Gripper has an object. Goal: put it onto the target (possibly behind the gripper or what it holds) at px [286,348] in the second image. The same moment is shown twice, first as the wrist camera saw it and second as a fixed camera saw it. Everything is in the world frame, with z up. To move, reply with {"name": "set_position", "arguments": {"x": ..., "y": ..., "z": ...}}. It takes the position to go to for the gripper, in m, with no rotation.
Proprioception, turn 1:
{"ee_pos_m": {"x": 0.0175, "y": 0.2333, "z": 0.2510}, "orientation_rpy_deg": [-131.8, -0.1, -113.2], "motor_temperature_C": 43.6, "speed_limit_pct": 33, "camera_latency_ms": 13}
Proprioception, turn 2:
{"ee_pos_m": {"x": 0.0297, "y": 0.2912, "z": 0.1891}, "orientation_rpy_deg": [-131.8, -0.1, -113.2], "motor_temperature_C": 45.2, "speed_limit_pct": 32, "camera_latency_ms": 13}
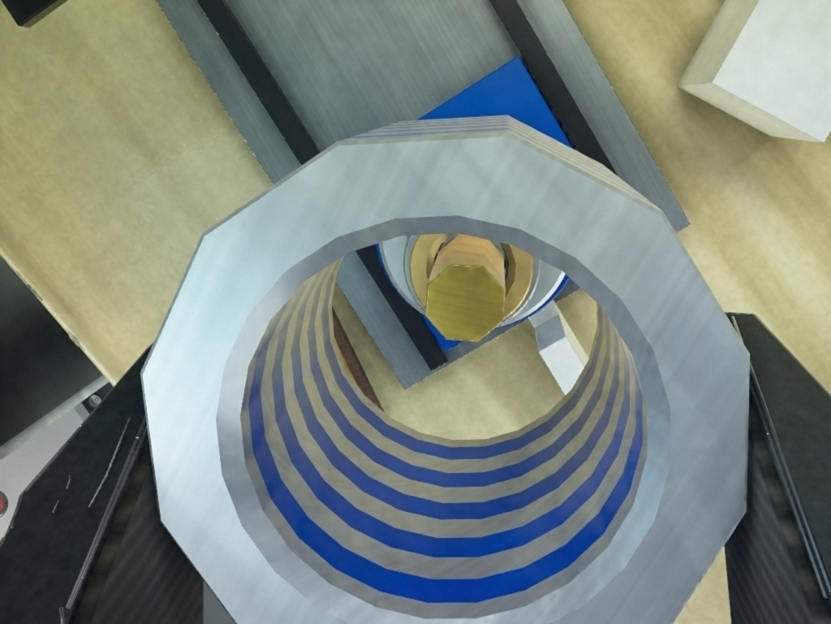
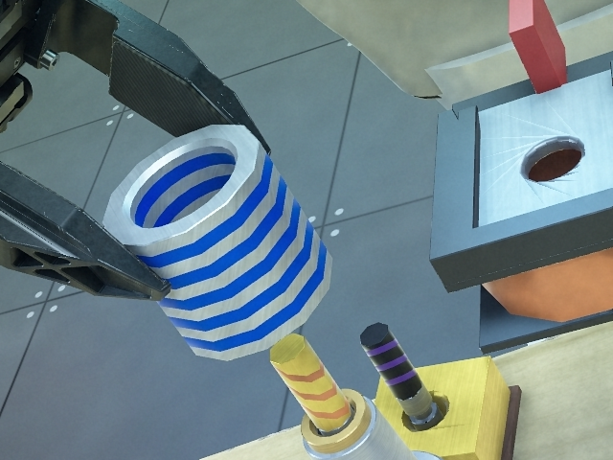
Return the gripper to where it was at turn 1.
{"name": "set_position", "arguments": {"x": 0.0175, "y": 0.2333, "z": 0.2510}}
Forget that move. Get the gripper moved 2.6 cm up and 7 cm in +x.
{"name": "set_position", "arguments": {"x": 0.0997, "y": 0.2912, "z": 0.2151}}
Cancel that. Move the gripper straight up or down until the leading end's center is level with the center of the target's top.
{"name": "set_position", "arguments": {"x": 0.0297, "y": 0.2912, "z": 0.1661}}
